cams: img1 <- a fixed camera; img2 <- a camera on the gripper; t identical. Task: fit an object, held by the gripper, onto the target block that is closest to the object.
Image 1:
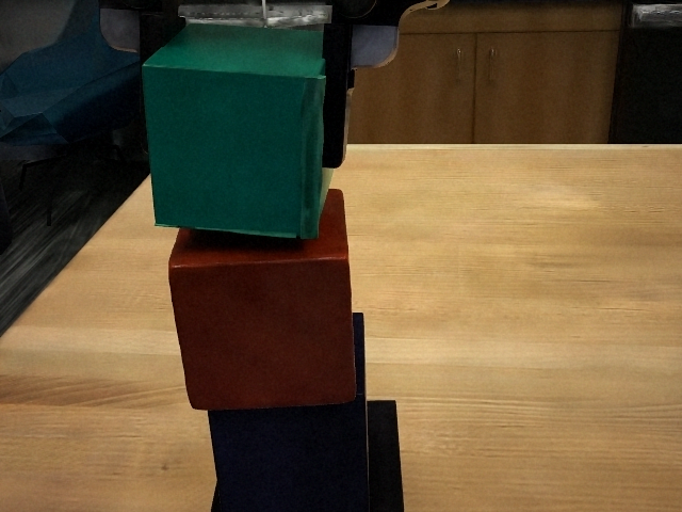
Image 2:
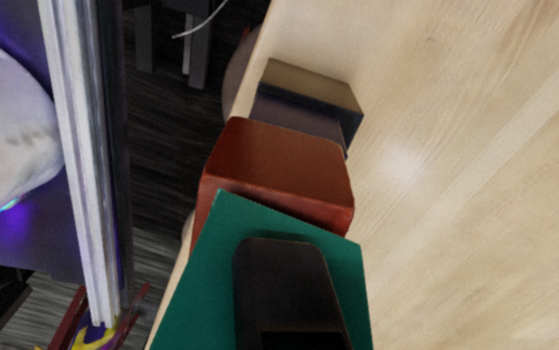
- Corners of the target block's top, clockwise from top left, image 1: (189, 194), (343, 186), (349, 256), (164, 265)
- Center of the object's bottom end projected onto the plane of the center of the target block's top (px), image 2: (265, 243)
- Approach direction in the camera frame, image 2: [0.05, -0.54, 0.84]
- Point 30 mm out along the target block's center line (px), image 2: (252, 331)
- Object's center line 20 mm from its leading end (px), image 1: (249, 134)
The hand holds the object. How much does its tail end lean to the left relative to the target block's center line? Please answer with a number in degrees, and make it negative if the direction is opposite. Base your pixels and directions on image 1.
-3.7
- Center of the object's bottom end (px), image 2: (263, 260)
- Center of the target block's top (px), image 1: (262, 222)
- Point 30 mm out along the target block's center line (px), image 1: (253, 125)
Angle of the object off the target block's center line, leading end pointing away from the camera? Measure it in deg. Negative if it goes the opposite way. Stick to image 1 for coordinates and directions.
3.7
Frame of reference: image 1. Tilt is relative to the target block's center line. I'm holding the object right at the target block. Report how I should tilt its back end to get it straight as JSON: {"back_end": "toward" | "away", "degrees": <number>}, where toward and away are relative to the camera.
{"back_end": "away", "degrees": 3.7}
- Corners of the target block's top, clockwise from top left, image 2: (199, 172), (359, 211), (310, 305), (184, 278)
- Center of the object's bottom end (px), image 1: (251, 198)
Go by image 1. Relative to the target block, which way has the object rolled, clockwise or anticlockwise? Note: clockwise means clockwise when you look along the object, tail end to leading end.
Clockwise
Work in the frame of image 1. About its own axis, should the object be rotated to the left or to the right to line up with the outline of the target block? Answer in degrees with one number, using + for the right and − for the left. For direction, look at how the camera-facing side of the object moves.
7.7
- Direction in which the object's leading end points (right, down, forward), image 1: [-0.03, 0.87, 0.50]
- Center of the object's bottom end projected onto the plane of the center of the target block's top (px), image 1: (253, 222)
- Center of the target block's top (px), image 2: (263, 248)
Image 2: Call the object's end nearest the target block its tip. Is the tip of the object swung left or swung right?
It's swung right.
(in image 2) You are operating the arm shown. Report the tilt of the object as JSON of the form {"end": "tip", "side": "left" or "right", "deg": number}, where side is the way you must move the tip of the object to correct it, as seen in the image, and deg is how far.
{"end": "tip", "side": "left", "deg": 3.9}
